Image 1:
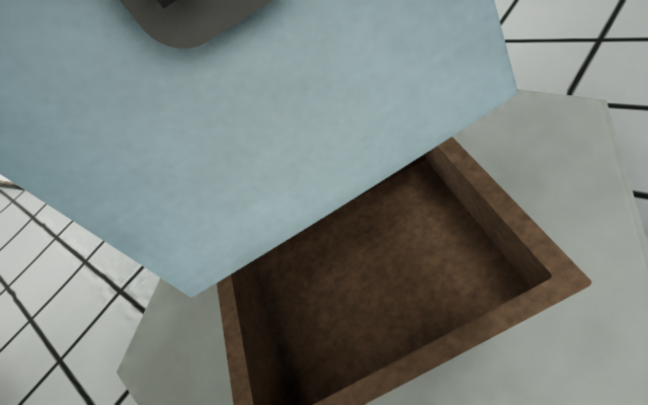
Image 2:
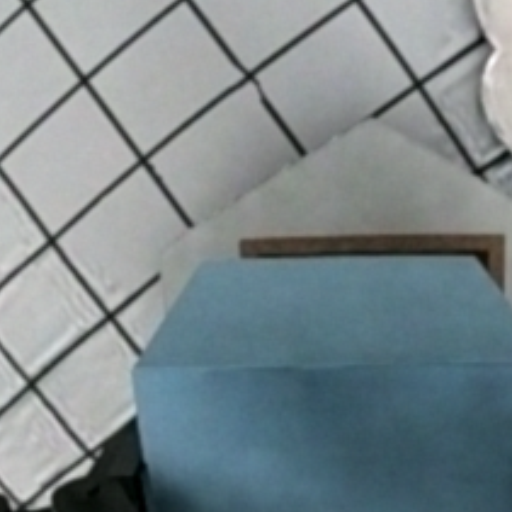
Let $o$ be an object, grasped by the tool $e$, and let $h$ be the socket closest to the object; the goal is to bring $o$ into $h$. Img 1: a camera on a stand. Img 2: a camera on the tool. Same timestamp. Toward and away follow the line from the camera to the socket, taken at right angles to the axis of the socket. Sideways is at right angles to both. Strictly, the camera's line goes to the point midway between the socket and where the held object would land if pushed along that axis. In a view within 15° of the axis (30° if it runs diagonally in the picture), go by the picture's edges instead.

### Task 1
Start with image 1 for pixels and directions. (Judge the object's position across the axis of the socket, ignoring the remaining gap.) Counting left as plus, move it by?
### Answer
8.2 mm

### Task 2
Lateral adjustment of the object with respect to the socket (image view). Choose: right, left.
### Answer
Left

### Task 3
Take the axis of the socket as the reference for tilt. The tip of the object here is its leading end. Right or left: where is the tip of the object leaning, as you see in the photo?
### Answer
right

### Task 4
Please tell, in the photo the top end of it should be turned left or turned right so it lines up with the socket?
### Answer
right

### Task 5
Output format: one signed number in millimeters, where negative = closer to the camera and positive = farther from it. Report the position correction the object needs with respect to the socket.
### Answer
-10.6

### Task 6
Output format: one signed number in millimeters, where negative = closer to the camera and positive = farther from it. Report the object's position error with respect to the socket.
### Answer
10.6

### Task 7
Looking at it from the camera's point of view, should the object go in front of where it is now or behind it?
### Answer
front
